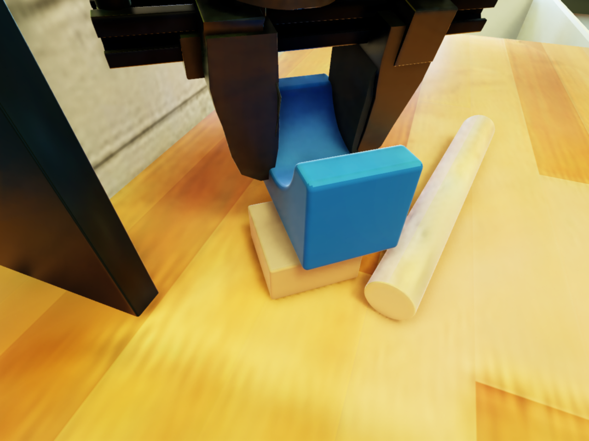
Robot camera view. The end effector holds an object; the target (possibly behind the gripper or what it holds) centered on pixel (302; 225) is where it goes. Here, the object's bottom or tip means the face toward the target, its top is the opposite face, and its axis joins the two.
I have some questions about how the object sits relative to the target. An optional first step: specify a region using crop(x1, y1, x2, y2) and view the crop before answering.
crop(170, 50, 440, 320)
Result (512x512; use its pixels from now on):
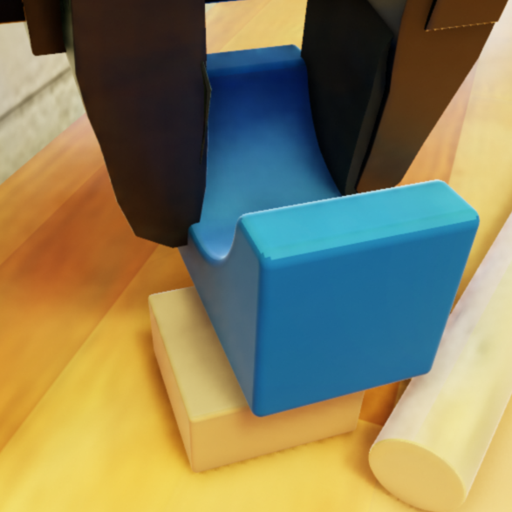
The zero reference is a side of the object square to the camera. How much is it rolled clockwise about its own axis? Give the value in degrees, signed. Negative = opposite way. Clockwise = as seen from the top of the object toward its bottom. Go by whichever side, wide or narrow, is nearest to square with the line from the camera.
-24
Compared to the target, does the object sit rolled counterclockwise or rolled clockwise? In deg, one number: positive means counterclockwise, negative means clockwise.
0
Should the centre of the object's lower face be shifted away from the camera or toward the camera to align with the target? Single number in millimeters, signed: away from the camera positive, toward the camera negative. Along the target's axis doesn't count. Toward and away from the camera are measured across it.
-13
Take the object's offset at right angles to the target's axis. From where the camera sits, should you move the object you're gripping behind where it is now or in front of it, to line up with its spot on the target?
In front
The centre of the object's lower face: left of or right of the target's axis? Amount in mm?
Right, 3 mm
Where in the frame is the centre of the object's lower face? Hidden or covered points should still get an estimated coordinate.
[272, 276]
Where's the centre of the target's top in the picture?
[251, 332]
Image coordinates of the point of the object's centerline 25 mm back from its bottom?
[281, 148]
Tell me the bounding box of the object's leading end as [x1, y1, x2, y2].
[154, 179, 432, 424]
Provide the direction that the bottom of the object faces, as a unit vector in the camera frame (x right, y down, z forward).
[-0.02, 0.73, 0.69]
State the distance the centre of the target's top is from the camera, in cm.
10.6 cm
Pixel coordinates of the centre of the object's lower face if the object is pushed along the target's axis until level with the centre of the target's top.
[272, 283]
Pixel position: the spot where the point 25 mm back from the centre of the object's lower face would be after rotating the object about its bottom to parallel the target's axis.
[281, 149]
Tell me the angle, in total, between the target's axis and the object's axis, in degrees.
1 deg
